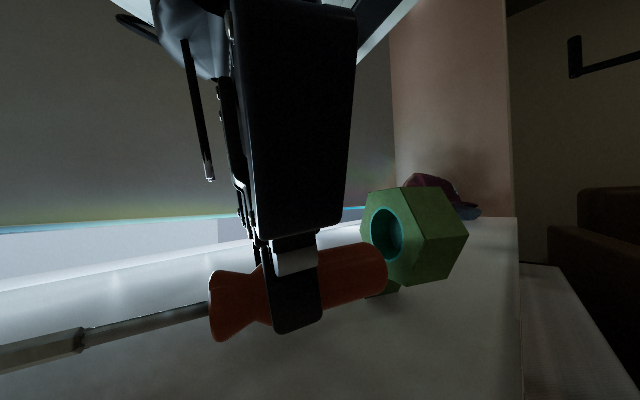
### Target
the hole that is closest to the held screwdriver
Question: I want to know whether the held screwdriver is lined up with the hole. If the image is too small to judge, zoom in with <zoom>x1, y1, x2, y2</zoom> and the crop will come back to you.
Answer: <zoom>130, 40, 490, 400</zoom>
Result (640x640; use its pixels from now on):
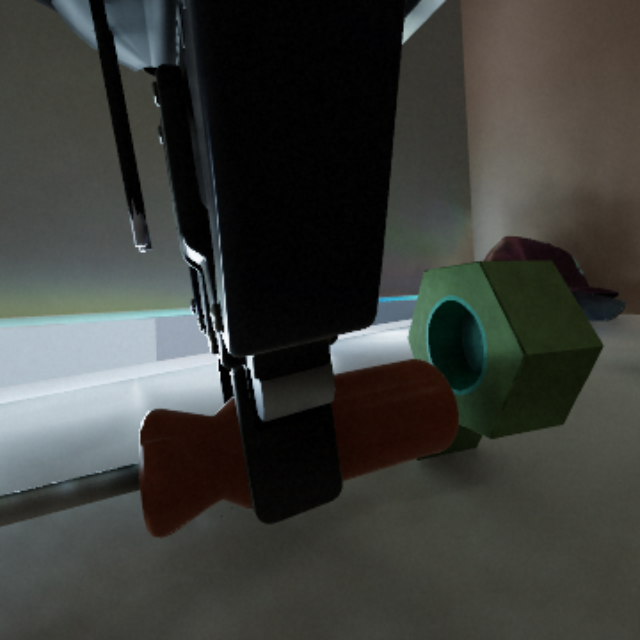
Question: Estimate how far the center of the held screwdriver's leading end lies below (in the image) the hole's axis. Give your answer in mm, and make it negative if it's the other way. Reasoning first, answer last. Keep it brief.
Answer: Leading end at (435, 401), hole at (452, 344)
Gap along the axis ≈ 11.6 mm
Pushed straight in, it lands at (463, 397)
Its miss has a component of 53.6 px toward the bottom of the picture
Scale that way ≈ 2.94 px/mm
Offset = 53.6 / 2.94 = 18.2 mm
Answer: 18.2
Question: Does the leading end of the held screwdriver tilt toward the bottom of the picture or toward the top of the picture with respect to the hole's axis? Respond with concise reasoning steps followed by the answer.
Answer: Leading end at (435, 401)
50 mm back along its center line: (291, 437)
If it were straight, that would be at (288, 423)
The difference has a component of 13.8 px toward the bottom of the picture
At about 3.66 px/mm, that's 13.8 / 3.66 = 3.8 mm
Its tail end leans asin(3.8 / 50) = 4° that way, so its leading end points toward the top of the picture
Answer: Up
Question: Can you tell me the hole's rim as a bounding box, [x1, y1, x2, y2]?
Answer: [428, 300, 483, 390]
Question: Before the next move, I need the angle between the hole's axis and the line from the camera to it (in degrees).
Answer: 54
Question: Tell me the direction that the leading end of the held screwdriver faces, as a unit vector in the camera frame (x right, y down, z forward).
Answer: [0.92, -0.09, 0.38]
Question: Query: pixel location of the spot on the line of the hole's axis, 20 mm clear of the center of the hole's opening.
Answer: (403, 349)
